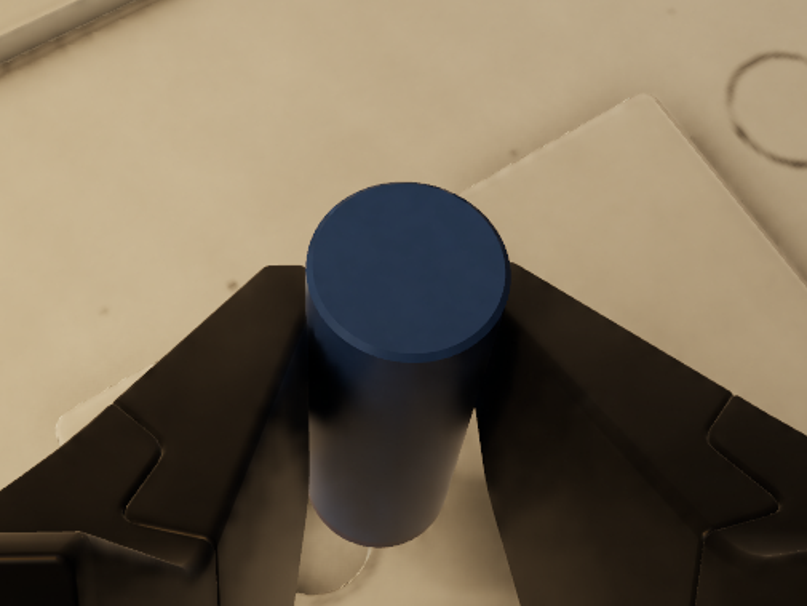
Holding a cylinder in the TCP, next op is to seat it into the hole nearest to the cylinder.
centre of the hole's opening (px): [311, 527]
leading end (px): [376, 476]
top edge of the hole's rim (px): [311, 462]
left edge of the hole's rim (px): [248, 527]
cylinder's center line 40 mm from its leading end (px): [401, 316]
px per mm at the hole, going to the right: 7.5
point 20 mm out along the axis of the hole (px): [314, 503]
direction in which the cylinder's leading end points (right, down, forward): [-0.01, 0.57, 0.82]
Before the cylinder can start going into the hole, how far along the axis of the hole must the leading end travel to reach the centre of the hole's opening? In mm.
Hard to tell from nearly end-on: roughly 18 to 36 mm. A look from the side would settle it.
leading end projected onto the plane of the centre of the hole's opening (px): [363, 514]
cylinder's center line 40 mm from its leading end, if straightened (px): [408, 387]
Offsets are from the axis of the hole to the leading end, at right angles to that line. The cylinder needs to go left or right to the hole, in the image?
Left
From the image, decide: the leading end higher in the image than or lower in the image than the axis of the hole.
higher
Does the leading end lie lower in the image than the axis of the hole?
no
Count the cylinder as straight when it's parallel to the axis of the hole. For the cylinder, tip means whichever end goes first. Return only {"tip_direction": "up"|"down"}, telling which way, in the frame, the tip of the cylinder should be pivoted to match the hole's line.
{"tip_direction": "up"}
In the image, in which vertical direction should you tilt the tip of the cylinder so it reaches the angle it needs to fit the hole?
Up
